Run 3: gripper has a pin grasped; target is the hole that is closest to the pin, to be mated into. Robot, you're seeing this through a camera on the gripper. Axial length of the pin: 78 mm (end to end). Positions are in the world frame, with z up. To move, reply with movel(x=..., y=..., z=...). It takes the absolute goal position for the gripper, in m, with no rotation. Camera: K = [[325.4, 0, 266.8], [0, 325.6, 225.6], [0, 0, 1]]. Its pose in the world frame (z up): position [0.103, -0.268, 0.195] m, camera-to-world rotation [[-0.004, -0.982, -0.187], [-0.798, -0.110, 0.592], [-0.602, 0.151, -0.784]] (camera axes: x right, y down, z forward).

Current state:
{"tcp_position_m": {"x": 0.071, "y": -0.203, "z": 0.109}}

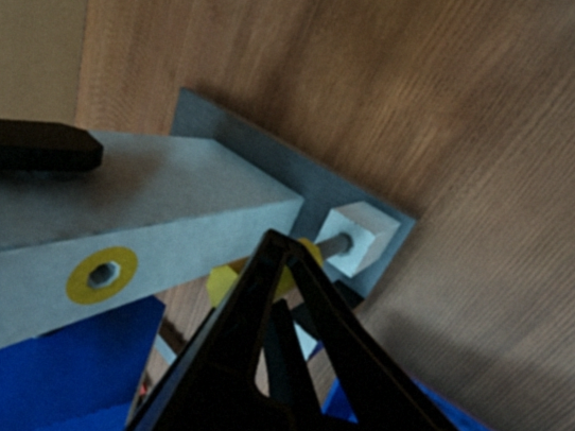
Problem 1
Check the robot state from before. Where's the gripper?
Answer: {"x": 0.071, "y": -0.203, "z": 0.109}
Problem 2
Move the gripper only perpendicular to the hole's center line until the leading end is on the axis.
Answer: movel(x=0.070, y=-0.202, z=0.109)
